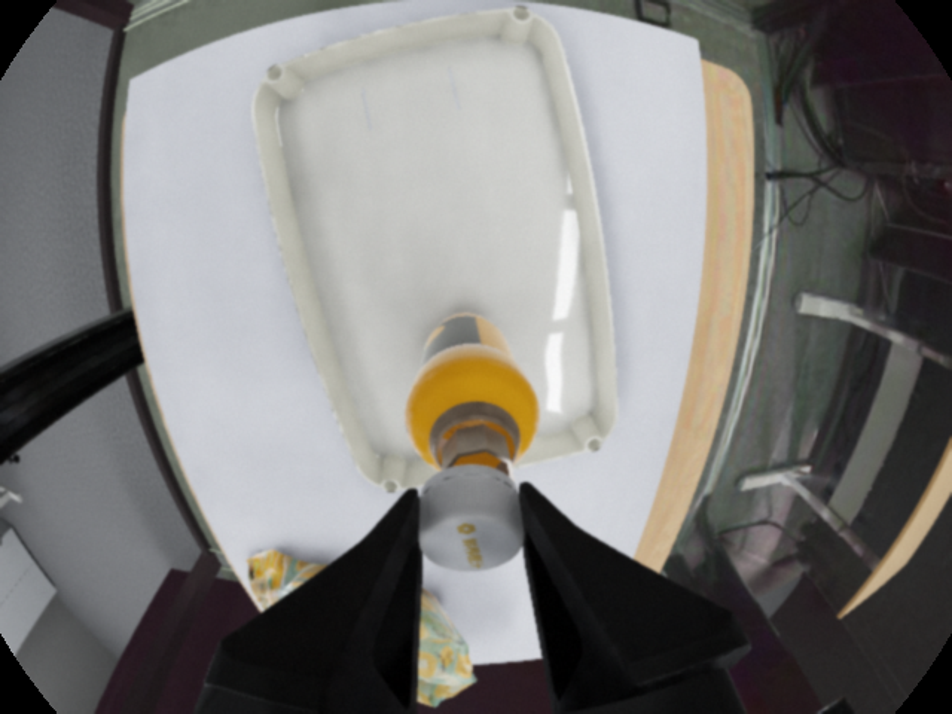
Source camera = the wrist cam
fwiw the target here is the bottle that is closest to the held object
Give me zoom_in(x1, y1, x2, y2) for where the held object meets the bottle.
zoom_in(400, 420, 570, 590)
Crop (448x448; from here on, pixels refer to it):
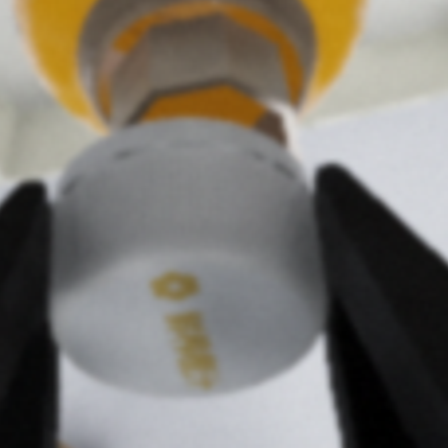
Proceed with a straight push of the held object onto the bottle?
Not yet. Swing the held object's back end 7° nearer to the camera, pivoting on its leading end. Move the held object 0.0037 m to the right and 0.0019 m further from the camera. Then slide it straight on.
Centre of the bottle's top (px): (207, 155)
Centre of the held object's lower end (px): (182, 207)
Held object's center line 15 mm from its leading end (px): (188, 306)
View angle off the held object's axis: 49°
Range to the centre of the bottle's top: 13.3 cm
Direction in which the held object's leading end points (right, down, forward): [-0.05, -0.46, 0.88]
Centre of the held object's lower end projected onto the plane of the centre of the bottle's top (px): (178, 146)
